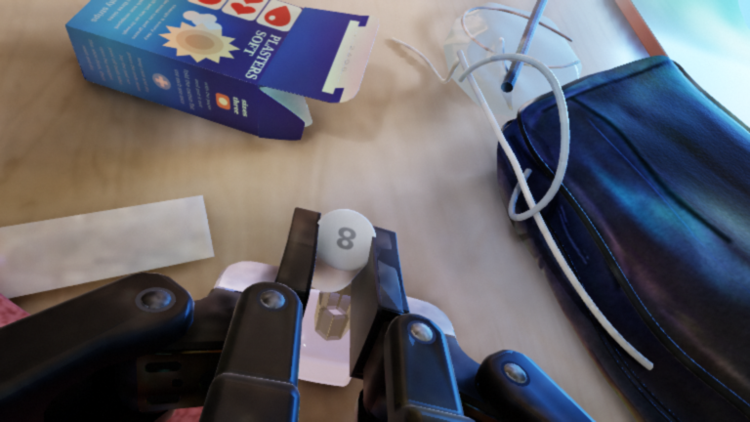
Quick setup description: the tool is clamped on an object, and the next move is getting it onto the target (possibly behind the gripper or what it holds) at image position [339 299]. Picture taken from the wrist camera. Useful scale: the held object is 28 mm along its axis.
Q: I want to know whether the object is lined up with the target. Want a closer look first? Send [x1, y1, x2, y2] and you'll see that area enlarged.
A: [240, 180, 420, 360]
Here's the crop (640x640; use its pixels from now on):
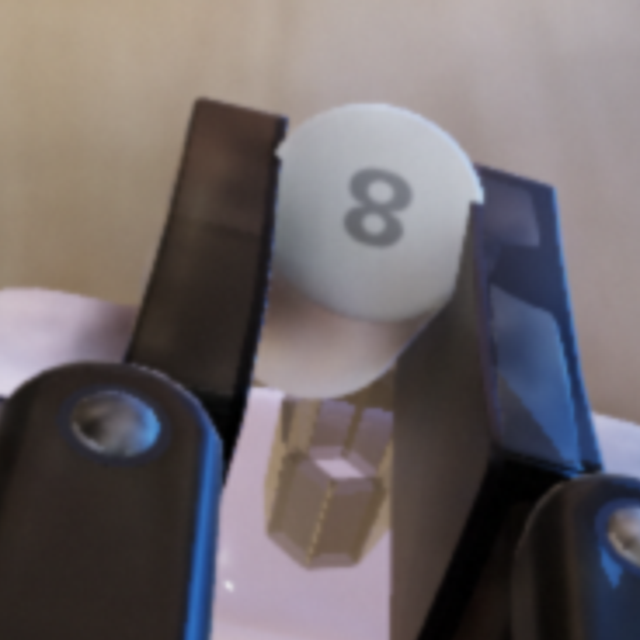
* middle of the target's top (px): (353, 424)
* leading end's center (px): (314, 301)
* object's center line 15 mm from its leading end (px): (345, 254)
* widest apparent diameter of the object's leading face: 199 px
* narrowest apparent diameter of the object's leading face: 190 px
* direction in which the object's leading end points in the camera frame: [-0.26, 0.36, 0.90]
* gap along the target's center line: 6.1 mm
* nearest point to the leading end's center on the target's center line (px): (360, 399)
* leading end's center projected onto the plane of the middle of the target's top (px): (308, 328)
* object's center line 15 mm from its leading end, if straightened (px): (330, 224)
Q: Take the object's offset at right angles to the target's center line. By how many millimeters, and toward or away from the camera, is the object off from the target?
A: 8.1 mm away from the camera.
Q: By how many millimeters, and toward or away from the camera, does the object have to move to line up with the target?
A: 8.1 mm toward the camera.
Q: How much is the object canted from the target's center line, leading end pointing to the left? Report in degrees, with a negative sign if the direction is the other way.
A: 7
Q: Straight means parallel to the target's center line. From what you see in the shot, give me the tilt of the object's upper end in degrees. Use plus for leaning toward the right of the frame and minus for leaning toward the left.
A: 7°
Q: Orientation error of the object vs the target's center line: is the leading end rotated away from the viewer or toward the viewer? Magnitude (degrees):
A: 8 deg away
